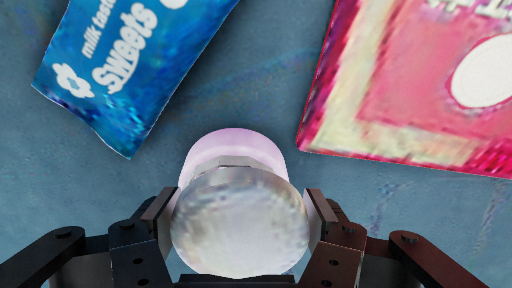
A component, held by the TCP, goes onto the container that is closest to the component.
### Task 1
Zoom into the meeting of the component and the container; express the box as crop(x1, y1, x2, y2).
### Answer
crop(60, 28, 320, 288)
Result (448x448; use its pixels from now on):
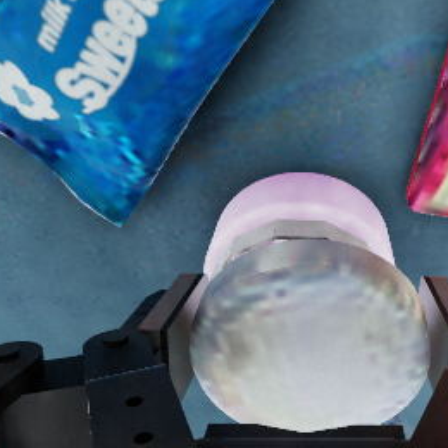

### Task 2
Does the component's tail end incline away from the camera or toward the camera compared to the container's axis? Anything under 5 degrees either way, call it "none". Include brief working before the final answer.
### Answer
If it were straight, the component would be seen about 47° from end-on
It's seen about 44° from end-on
Its tail end leans 47 - 44 = 3° toward the camera, so its leading end points away from the camera
Answer: none

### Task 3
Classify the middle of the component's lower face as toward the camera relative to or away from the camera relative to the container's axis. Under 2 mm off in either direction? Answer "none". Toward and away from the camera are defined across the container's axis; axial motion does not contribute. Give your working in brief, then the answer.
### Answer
Leading end at (311, 333), container at (297, 307)
Gap along the axis ≈ 18.6 mm
Pushed straight on, it lands at (313, 285)
Its miss has a component of 22.3 px toward the camera
Scale that way ≈ 2.53 px/mm
Offset = 22.3 / 2.53 = 8.8 mm
Answer: toward
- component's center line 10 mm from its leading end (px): (310, 362)
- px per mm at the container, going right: 3.4
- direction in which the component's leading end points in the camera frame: [-0.02, -0.50, 0.87]
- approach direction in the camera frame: [-0.02, -0.54, 0.84]
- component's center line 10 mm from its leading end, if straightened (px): (311, 363)
